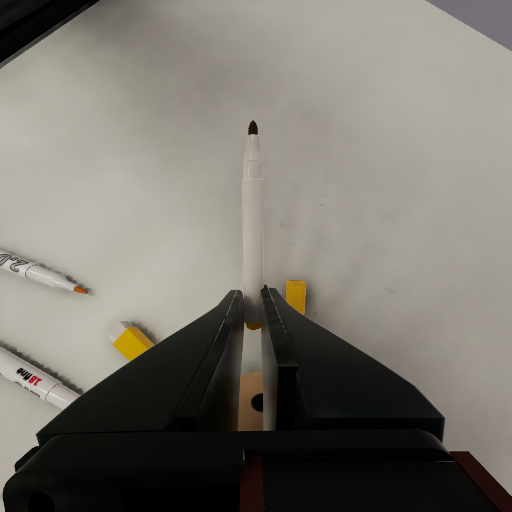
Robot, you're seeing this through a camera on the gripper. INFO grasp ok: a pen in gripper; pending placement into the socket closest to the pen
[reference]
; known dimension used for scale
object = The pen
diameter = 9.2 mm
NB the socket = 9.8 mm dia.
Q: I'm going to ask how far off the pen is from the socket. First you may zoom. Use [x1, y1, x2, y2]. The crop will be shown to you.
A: [130, 250, 330, 450]
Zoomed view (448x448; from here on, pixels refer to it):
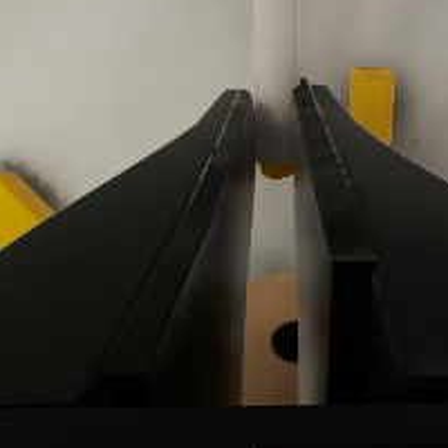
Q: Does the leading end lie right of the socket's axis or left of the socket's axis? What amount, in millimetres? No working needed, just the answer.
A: left, 3.6 mm
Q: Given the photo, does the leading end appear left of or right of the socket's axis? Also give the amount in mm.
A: left, 3.6 mm
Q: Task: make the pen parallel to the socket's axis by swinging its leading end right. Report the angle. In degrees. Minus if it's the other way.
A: 1
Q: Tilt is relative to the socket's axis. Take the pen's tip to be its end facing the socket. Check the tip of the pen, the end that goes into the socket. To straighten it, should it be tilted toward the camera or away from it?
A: Toward the camera
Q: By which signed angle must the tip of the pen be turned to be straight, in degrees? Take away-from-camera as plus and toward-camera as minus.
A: -2°
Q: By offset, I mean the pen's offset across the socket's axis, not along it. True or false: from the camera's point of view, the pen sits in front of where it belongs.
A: False
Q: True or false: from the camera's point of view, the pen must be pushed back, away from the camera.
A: False
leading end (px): (277, 171)
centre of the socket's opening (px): (296, 341)
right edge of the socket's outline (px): (320, 340)
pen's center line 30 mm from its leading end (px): (276, 35)
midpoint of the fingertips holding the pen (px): (277, 157)
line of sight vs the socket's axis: 45°
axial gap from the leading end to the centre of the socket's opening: 34.6 mm
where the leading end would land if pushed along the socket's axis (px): (279, 311)
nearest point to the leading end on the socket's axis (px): (295, 193)
